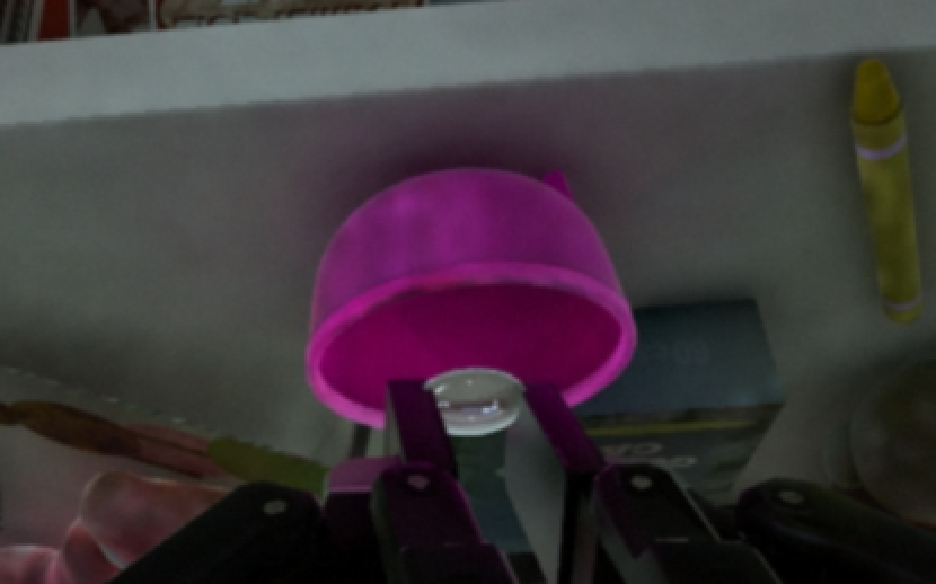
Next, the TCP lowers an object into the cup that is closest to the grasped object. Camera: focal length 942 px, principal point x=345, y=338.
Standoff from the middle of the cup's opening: 3 mm
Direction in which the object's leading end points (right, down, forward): [-0.02, -0.90, 0.44]
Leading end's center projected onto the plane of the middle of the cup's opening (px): x=467, y=368
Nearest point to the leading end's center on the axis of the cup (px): x=471, y=383
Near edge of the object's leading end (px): x=466, y=364
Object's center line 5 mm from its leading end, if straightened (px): x=472, y=410
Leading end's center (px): x=469, y=385

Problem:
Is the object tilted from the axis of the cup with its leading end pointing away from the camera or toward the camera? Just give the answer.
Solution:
Toward

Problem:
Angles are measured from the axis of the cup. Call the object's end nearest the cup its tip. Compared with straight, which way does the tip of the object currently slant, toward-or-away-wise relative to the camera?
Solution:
Toward the camera
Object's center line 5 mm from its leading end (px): x=471, y=411
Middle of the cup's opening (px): x=469, y=367
